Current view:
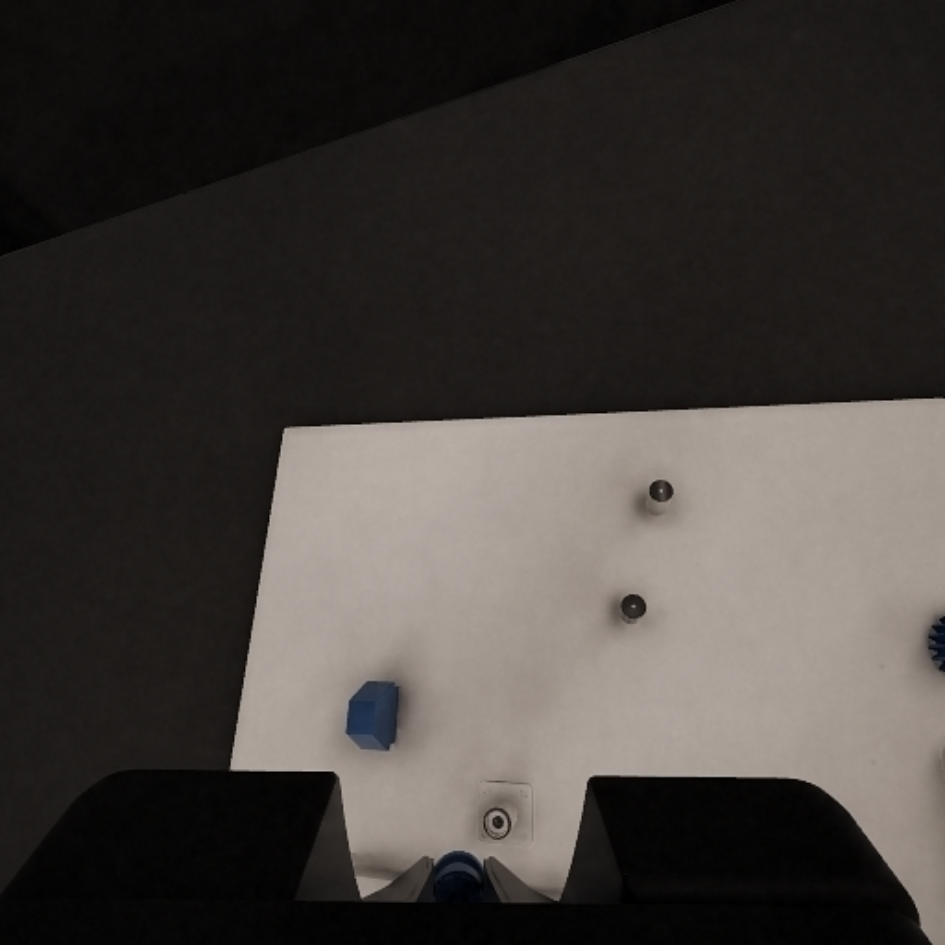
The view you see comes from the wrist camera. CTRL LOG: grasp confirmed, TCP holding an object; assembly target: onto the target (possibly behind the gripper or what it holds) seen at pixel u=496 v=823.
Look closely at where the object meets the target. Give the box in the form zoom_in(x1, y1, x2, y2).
zoom_in(350, 750, 540, 940)
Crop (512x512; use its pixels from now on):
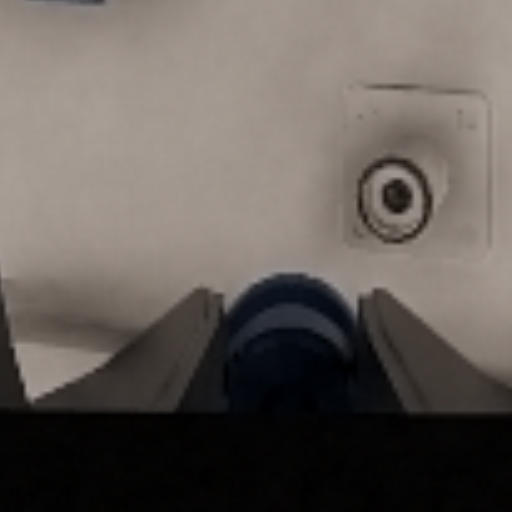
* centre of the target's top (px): (393, 200)
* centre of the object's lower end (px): (290, 362)
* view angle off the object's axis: 15°
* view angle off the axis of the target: 15°
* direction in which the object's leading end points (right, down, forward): [-0.01, 0.34, 0.94]
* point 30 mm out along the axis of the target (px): (340, 270)
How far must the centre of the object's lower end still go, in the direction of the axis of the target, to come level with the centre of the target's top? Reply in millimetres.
Unclear from nearly end-on: probably 20 to 41 mm. A side view would help.
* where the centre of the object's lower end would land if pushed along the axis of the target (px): (352, 275)
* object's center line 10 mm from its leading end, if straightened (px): (264, 398)
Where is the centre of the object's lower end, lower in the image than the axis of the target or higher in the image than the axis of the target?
lower
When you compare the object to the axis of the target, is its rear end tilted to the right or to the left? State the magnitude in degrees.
right, 12°
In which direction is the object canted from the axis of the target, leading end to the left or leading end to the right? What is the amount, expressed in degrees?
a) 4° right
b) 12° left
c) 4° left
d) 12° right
b
